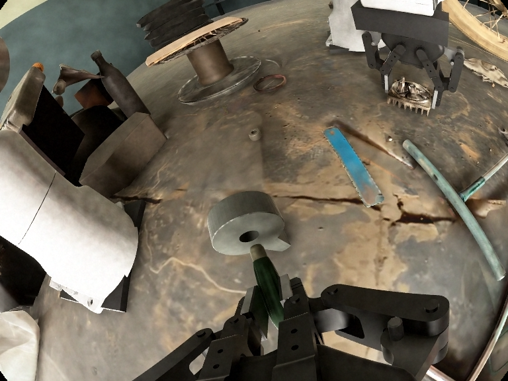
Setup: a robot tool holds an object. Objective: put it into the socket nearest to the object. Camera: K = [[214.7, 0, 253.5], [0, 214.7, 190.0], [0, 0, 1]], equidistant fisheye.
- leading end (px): [255, 245]
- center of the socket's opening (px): [249, 236]
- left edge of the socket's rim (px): [239, 240]
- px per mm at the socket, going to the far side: 0.6
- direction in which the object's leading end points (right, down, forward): [-0.32, -0.77, 0.55]
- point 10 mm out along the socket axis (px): [253, 247]
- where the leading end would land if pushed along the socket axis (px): [252, 236]
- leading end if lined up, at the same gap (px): [252, 245]
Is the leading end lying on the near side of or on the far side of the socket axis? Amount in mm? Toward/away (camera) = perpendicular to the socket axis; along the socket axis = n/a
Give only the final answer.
2.0 mm to the far side
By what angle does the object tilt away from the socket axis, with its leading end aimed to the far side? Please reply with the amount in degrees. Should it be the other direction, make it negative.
-7
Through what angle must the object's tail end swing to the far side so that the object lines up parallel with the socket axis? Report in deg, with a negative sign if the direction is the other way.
-7
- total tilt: 7°
